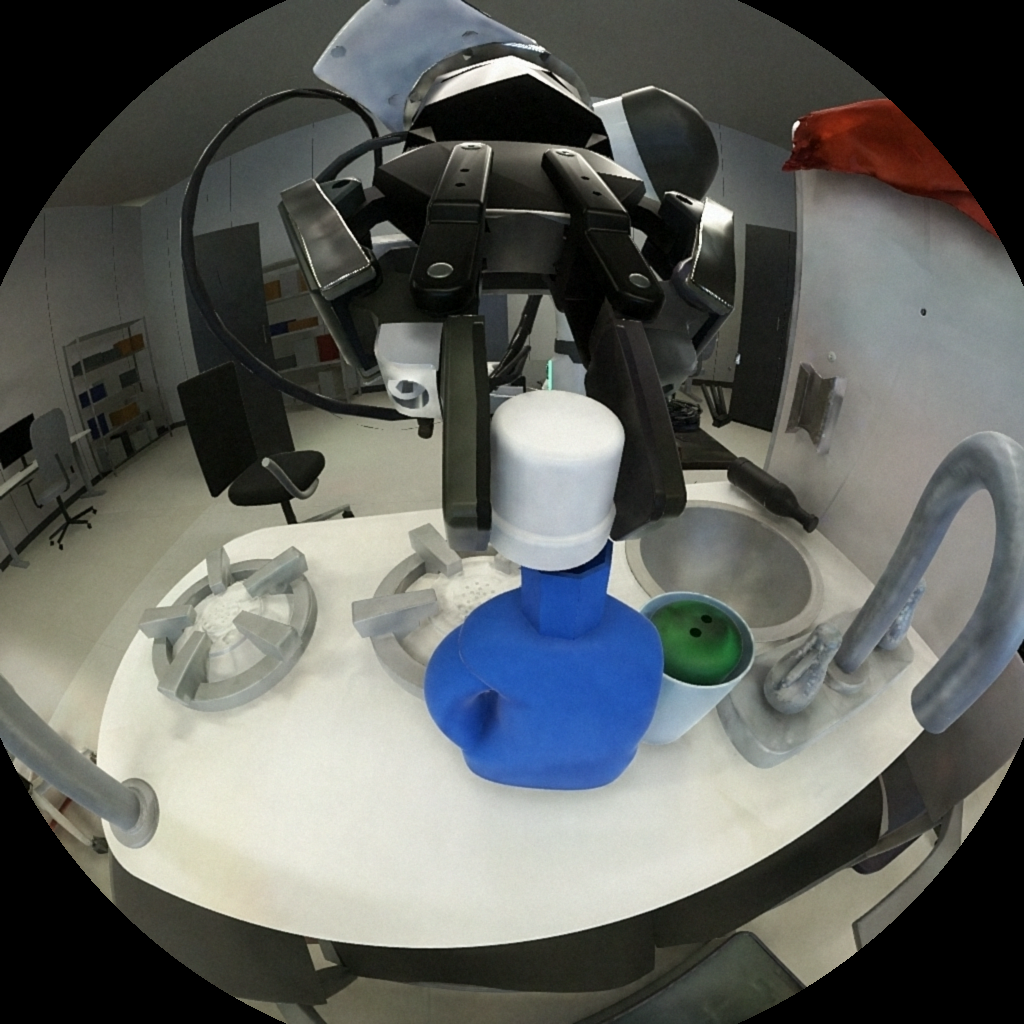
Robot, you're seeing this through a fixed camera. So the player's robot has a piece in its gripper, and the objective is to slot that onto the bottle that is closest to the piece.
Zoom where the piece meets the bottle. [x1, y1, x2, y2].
[370, 340, 710, 680]
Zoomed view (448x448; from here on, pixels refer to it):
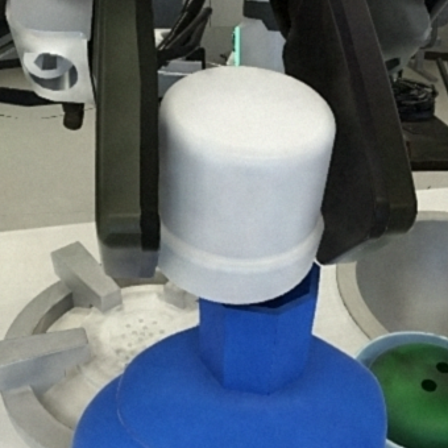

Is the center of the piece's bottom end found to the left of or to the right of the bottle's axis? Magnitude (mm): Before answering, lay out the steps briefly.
Leading end at [232, 235], bottle at [261, 273]
Gap along the axis ≈ 7.9 mm
Pushed straight on, it lands at [231, 277]
Its miss has a component of 30.0 px to the left
Scale that way ≈ 6.27 px/mm
Offset = 30.0 / 6.27 = 4.8 mm
Final answer: left, 4.8 mm

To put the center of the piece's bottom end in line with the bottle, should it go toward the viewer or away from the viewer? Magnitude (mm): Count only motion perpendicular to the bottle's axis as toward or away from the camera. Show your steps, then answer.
Leading end at [232, 235], bottle at [261, 273]
Gap along the axis ≈ 7.9 mm
Pushed straight on, it lands at [231, 277]
Its miss has a component of 5.9 px toward the viewer
Scale that way ≈ 3.87 px/mm
Offset = 5.9 / 3.87 = 1.5 mm
Final answer: away, 1.5 mm

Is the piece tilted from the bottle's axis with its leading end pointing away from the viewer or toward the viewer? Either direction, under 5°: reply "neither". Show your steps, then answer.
If it were straight, the piece would be seen about 56° from end-on
It's seen about 44° from end-on
Its back end leans 56 - 44 = 12° toward the viewer, so its leading end points away from the viewer
Final answer: away

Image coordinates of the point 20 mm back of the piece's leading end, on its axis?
[246, 124]

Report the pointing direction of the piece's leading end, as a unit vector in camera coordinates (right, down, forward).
[-0.03, 0.70, 0.72]

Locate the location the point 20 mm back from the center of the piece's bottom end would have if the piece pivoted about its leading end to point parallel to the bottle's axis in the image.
[234, 107]
